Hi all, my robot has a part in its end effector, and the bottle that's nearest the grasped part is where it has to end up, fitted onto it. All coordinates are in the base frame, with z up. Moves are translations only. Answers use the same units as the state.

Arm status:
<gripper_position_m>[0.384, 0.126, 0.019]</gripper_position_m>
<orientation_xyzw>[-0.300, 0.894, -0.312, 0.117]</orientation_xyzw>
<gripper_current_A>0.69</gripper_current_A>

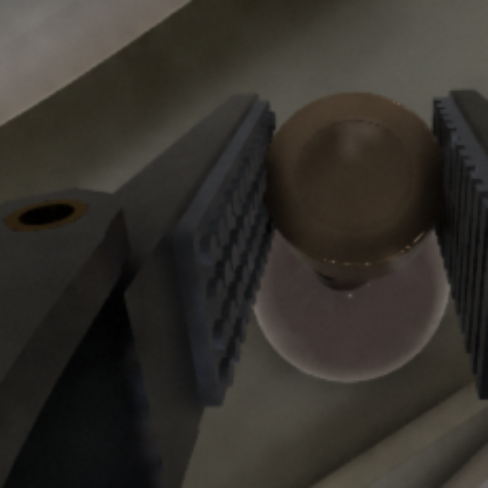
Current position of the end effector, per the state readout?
[0.384, 0.126, 0.019]
